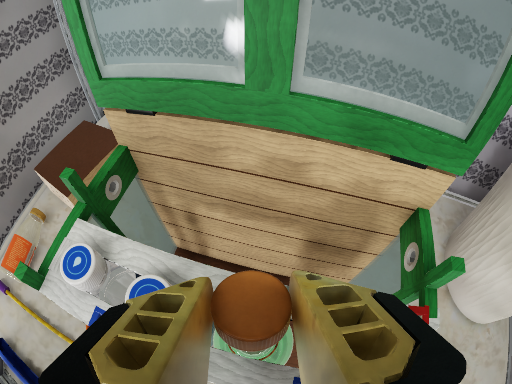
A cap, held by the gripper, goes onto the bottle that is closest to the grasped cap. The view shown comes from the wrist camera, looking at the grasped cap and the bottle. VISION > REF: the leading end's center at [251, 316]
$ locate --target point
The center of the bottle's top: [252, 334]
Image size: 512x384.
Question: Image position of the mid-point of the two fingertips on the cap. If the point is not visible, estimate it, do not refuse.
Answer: [250, 285]

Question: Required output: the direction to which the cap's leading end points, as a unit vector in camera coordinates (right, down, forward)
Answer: [0.00, 0.79, 0.62]

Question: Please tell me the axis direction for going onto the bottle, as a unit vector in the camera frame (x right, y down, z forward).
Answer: [-0.01, 0.60, 0.80]

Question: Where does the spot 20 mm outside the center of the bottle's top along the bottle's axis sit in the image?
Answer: [252, 331]

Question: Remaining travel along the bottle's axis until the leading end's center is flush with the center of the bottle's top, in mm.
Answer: Hard to tell from nearly end-on: about 31 to 46 mm. A look from the side would settle it.

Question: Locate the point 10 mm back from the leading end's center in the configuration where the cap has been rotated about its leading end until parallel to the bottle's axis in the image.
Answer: [251, 312]

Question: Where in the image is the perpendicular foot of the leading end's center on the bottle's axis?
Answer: [252, 327]

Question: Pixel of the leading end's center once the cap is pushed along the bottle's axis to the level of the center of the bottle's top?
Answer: [251, 326]

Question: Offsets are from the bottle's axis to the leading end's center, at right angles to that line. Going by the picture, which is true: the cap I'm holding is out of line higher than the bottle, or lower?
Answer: higher

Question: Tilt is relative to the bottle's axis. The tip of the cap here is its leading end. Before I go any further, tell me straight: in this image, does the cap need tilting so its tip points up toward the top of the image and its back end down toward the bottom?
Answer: Yes
